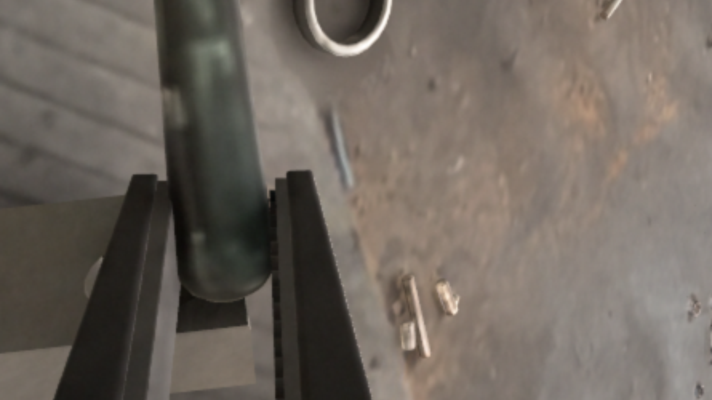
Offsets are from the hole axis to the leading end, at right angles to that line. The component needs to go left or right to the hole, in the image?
Left
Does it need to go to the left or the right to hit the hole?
left
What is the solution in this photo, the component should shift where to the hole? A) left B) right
A
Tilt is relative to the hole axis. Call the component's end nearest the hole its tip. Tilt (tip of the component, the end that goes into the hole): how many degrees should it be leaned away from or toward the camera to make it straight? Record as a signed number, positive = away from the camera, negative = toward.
20°
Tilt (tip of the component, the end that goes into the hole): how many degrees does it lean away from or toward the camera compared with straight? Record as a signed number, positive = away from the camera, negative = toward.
-20°
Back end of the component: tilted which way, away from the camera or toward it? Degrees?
Away from the camera, 20°
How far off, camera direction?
8.4 mm too close to the camera.
